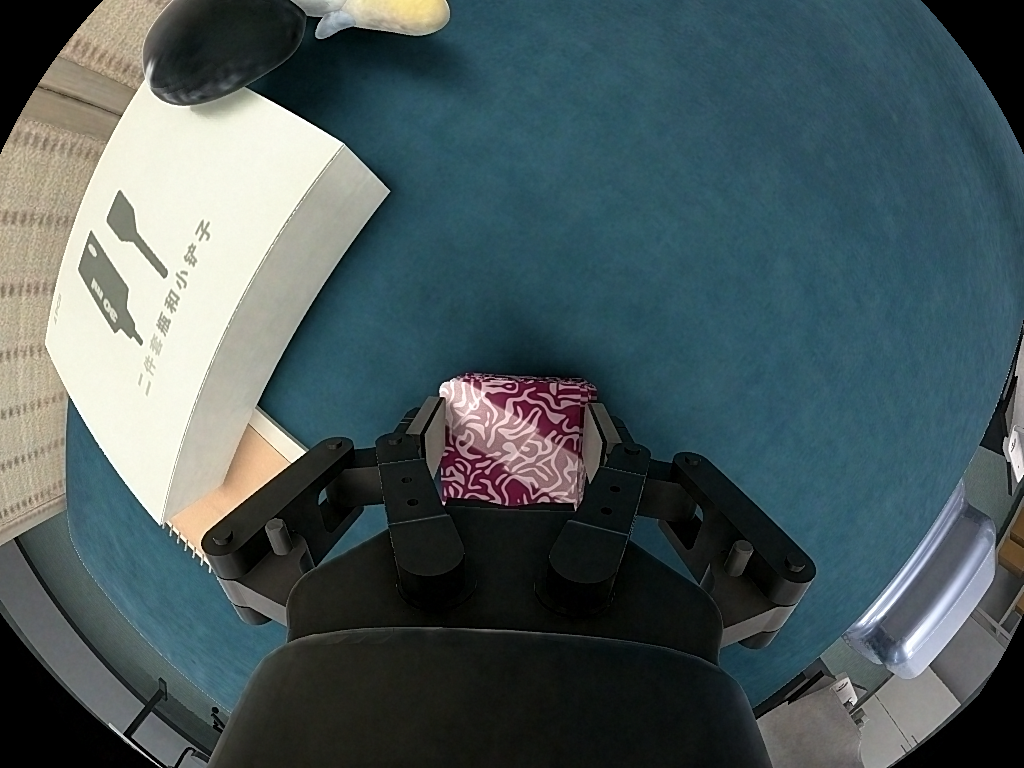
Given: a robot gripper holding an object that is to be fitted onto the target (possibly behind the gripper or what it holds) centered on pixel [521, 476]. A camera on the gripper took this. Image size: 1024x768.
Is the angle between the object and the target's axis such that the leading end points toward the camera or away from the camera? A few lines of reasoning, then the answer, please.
Leading end at (514, 481)
10 mm back along its center line: (514, 489)
If it were straight, that would be at (514, 492)
The difference has a component of 2.5 px toward the camera
At about 2.18 px/mm, that's 2.5 / 2.18 = 1.1 mm
Its back end leans asin(1.1 / 10) = 6° that way, so its leading end points away from the camera
Answer: away

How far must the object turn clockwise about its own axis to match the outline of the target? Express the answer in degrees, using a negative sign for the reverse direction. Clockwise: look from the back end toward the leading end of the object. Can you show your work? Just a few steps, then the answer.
Across its leading end, its midline runs from (447, 476) to (582, 484)
Matched to the target, that would run from (447, 475) to (581, 485)
So it's rolled about 1° counterclockwise
Answer: 1

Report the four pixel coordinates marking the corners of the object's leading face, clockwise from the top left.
(451, 375), (591, 383), (571, 570), (447, 562)

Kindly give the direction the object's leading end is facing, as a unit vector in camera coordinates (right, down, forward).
[0.02, -0.09, 1.00]

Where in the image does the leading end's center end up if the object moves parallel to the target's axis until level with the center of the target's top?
(515, 475)

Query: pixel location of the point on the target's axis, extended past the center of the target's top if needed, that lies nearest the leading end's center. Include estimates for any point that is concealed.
(521, 483)
